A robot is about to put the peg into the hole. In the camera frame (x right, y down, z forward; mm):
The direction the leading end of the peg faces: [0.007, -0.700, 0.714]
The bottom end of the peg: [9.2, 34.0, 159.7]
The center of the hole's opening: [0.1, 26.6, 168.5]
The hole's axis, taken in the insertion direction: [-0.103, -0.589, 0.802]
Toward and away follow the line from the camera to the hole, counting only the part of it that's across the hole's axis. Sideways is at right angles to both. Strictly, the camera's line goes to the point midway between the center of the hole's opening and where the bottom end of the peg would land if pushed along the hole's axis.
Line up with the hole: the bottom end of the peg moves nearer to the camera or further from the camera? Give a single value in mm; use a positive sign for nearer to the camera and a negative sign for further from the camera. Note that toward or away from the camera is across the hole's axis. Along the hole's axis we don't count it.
+1.8
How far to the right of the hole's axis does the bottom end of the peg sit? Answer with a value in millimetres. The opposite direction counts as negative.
+7.8
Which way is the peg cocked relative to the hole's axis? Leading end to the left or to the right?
Right
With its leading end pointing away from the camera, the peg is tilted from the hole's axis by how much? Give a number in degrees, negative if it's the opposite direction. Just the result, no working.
-7
